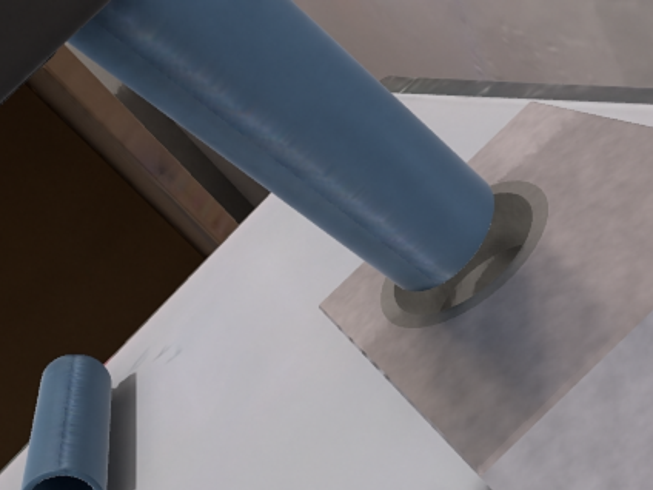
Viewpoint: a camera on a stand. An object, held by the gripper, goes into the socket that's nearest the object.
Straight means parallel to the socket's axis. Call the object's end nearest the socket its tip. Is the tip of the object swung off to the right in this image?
Yes.

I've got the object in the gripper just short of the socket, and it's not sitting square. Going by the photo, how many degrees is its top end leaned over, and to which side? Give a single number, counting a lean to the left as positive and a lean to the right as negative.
10°

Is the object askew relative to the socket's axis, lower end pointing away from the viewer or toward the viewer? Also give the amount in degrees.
away, 8°

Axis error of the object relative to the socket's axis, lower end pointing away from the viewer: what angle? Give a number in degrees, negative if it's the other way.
8

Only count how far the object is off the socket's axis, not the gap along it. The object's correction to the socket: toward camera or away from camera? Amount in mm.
Away from camera, 1 mm.

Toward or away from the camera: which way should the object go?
Away from the camera

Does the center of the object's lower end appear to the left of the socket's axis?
yes

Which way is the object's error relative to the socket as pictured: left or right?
Left
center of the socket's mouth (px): [460, 251]
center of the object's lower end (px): [441, 233]
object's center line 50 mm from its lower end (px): [194, 28]
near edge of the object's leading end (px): [467, 264]
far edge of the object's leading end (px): [417, 206]
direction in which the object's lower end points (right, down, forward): [0.67, 0.43, 0.61]
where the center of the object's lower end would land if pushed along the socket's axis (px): [458, 256]
